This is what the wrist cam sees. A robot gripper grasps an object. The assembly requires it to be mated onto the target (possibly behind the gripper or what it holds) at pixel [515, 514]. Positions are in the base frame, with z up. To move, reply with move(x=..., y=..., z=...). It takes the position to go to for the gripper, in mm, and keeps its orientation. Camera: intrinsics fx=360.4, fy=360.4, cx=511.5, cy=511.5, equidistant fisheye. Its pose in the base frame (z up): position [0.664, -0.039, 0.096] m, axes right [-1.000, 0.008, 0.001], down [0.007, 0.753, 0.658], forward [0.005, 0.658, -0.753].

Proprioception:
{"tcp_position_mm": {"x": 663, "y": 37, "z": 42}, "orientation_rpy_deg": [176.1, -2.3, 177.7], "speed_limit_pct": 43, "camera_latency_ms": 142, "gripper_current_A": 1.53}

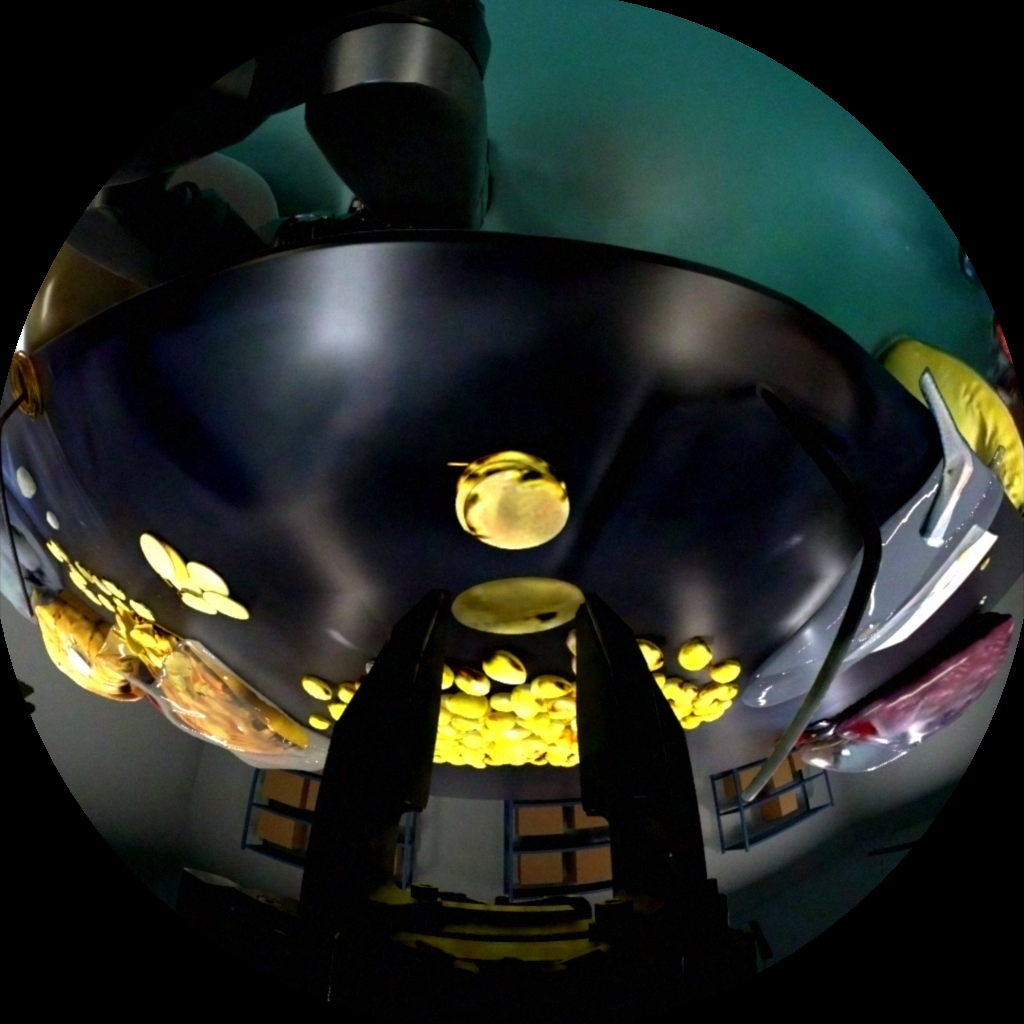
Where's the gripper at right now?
{"x": 663, "y": 37, "z": 42}
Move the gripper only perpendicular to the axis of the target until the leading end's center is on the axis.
move(x=663, y=37, z=42)
